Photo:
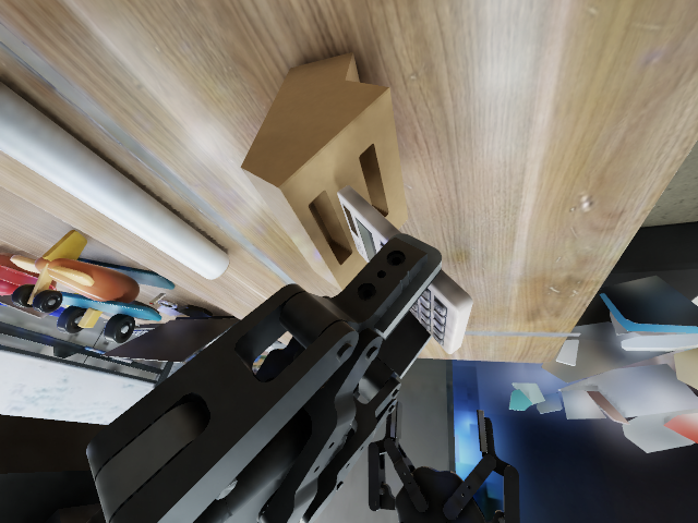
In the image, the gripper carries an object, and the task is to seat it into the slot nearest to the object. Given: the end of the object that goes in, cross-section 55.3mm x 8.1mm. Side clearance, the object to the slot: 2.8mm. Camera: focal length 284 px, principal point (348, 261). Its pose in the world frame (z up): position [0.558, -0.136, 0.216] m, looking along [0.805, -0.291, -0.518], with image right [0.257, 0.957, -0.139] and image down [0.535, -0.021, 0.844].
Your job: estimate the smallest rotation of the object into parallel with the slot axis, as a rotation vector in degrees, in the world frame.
[-16, 0, 0]

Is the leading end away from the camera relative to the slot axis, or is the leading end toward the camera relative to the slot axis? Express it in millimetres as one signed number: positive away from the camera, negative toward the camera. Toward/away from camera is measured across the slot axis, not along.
0.5

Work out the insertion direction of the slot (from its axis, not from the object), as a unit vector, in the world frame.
[0.00, -0.83, -0.56]

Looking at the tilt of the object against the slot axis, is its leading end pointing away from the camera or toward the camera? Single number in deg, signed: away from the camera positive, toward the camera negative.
7

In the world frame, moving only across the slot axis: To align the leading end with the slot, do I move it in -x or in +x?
+x
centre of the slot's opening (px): (333, 232)
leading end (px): (353, 221)
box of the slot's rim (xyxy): [307, 188, 353, 266]
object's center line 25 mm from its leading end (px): (376, 246)
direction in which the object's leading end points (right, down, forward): [-0.51, -0.64, 0.58]
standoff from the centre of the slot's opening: 8.5 mm
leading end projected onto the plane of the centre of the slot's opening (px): (343, 216)
